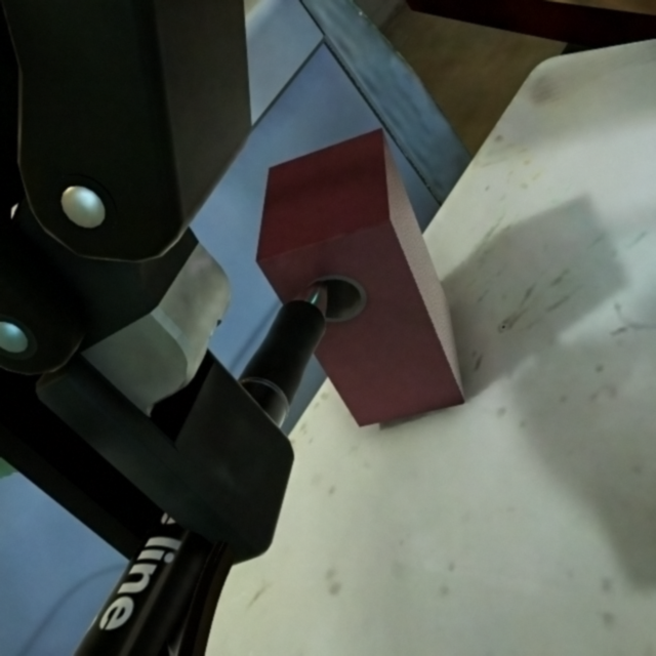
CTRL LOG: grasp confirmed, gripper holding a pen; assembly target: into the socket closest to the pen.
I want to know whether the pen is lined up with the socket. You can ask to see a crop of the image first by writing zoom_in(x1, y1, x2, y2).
zoom_in(220, 150, 490, 420)
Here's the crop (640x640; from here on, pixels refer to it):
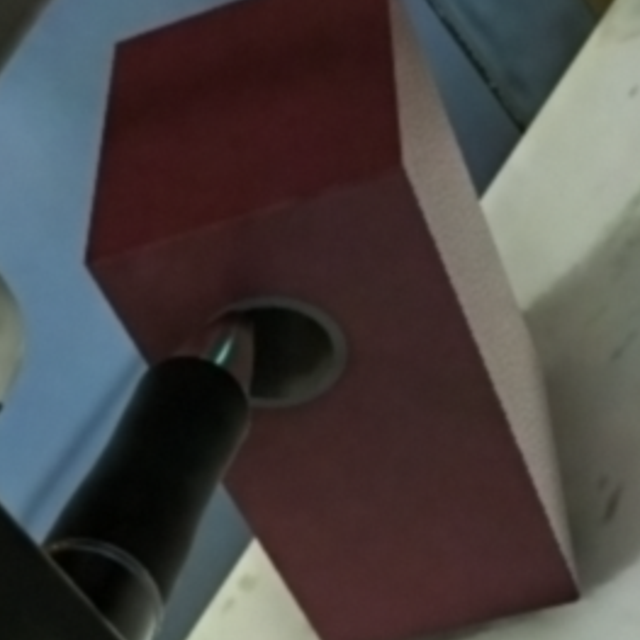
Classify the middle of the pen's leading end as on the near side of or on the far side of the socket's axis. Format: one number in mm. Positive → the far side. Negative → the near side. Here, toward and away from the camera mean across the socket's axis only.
-5
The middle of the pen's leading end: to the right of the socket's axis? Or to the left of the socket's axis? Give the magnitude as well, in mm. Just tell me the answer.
left, 4 mm
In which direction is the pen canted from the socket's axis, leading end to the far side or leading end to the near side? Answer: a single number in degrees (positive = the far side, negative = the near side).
17
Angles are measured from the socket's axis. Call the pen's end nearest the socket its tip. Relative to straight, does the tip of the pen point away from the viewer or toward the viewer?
away
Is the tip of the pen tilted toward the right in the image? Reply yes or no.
yes
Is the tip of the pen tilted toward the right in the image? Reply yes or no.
yes
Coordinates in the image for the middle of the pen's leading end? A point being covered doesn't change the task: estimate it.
x=238, y=322
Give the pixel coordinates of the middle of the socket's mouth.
x=270, y=354
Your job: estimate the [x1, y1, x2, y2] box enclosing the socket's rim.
[207, 306, 334, 398]
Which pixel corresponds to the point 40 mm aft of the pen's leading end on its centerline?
x=133, y=522
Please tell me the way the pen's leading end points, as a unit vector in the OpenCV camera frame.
[0.21, -0.47, 0.86]
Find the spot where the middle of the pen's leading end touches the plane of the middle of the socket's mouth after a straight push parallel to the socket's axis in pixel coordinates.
x=238, y=319
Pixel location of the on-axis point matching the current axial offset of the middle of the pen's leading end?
x=270, y=357
